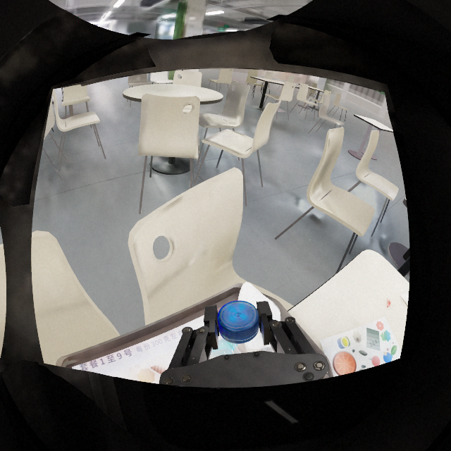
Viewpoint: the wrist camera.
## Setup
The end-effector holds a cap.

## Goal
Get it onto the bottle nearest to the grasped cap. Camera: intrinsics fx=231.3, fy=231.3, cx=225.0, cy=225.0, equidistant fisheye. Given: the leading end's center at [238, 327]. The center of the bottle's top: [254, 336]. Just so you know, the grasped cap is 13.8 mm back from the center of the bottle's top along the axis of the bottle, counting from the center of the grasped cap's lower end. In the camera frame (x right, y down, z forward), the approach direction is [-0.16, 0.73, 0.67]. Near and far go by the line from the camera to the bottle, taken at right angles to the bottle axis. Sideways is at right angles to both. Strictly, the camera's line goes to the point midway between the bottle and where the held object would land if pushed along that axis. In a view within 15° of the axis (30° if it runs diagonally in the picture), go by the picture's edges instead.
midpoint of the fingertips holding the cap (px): [237, 309]
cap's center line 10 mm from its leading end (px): [238, 320]
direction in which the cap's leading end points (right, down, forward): [0.08, 0.88, 0.47]
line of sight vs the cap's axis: 37°
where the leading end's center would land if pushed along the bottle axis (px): [235, 333]
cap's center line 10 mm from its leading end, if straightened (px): [241, 322]
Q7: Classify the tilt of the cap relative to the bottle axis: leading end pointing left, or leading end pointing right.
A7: right
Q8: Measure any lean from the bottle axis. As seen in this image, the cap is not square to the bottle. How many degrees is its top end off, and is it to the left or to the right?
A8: 20 degrees, to the left
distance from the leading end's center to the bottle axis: 17 mm
